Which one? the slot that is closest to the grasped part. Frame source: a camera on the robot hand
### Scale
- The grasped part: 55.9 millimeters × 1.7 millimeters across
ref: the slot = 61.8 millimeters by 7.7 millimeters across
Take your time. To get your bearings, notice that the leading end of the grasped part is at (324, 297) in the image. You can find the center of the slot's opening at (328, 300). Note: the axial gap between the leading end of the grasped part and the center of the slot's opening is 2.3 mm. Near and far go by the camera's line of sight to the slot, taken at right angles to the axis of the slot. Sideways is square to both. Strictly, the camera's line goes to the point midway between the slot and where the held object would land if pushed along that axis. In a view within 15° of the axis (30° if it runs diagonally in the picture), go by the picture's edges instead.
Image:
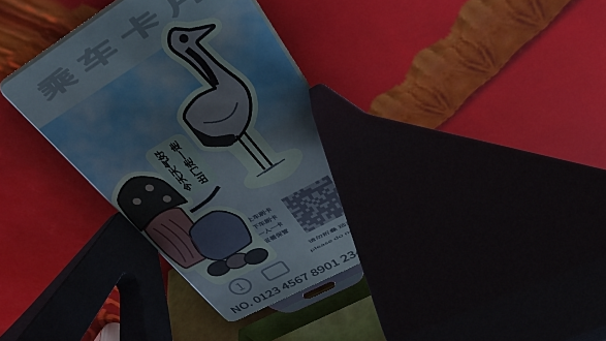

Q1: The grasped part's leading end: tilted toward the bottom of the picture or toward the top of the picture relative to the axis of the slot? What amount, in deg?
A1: down, 5 degrees
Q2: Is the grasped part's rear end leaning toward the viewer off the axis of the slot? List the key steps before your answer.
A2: If it were straight, the grasped part would be seen about 36° from end-on
It's seen about 44° from end-on
Its rear end leans 44 - 36 = 8° away from the viewer, so its leading end points toward the viewer
Answer: no
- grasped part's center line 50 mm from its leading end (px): (226, 174)
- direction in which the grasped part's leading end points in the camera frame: [0.54, 0.74, 0.40]
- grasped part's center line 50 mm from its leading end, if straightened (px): (225, 198)
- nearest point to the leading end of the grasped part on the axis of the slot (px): (325, 297)
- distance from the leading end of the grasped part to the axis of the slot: 0.1 mm
